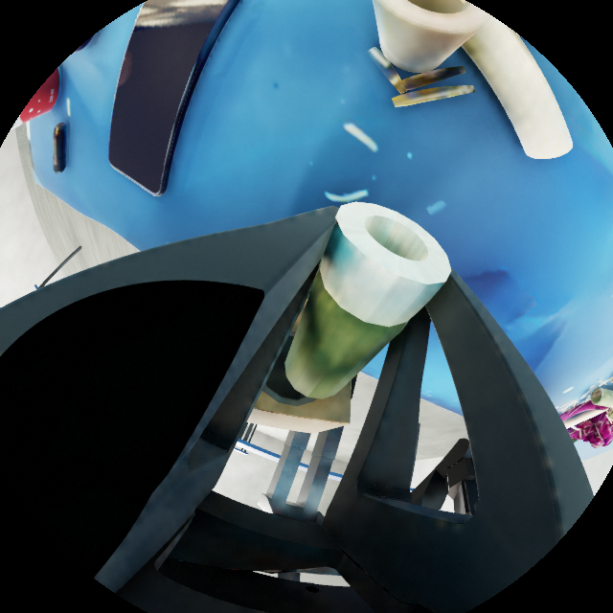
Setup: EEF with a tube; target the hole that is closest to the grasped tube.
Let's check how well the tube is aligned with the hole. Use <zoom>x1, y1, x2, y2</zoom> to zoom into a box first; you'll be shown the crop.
<zoom>250, 120, 550, 420</zoom>
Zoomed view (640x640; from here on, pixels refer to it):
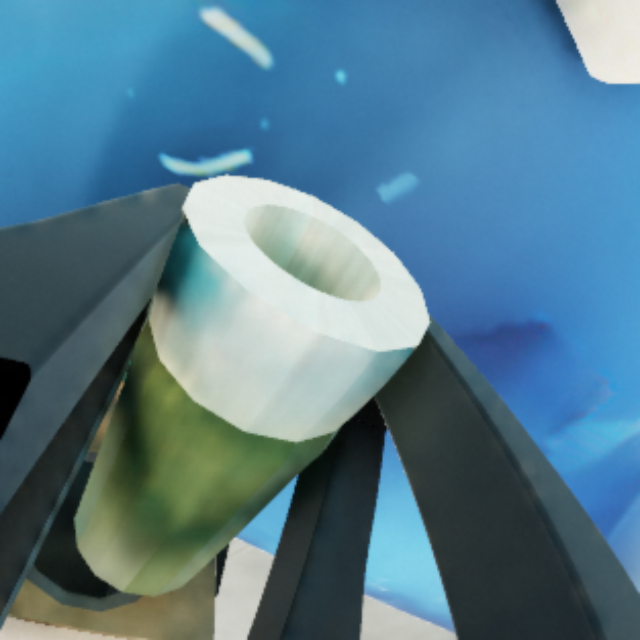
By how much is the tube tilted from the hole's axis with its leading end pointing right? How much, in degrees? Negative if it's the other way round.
+7
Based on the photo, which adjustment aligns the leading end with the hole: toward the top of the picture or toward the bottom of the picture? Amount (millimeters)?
Up, 0.5 mm
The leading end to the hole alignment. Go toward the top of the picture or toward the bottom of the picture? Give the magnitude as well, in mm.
Up, 0.5 mm
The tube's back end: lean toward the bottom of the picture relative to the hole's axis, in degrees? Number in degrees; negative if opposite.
-3
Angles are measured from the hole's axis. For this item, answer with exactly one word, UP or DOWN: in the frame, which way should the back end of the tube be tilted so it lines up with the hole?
DOWN
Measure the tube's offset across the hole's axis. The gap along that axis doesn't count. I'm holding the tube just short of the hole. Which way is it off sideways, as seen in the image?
Right.
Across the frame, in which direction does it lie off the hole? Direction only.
right
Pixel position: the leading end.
(142, 530)
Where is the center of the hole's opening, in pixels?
(91, 526)
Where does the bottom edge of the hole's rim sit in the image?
(89, 598)
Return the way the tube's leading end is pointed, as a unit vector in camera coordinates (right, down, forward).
[-0.23, 0.61, 0.76]
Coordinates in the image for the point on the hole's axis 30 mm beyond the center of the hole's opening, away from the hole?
(157, 452)
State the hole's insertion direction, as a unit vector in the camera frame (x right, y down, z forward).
[-0.35, 0.55, 0.76]
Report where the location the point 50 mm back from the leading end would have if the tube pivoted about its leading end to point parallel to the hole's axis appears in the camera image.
(309, 376)
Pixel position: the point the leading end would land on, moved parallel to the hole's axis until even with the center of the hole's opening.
(137, 534)
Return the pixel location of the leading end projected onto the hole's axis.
(95, 522)
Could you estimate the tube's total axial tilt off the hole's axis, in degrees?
8 degrees
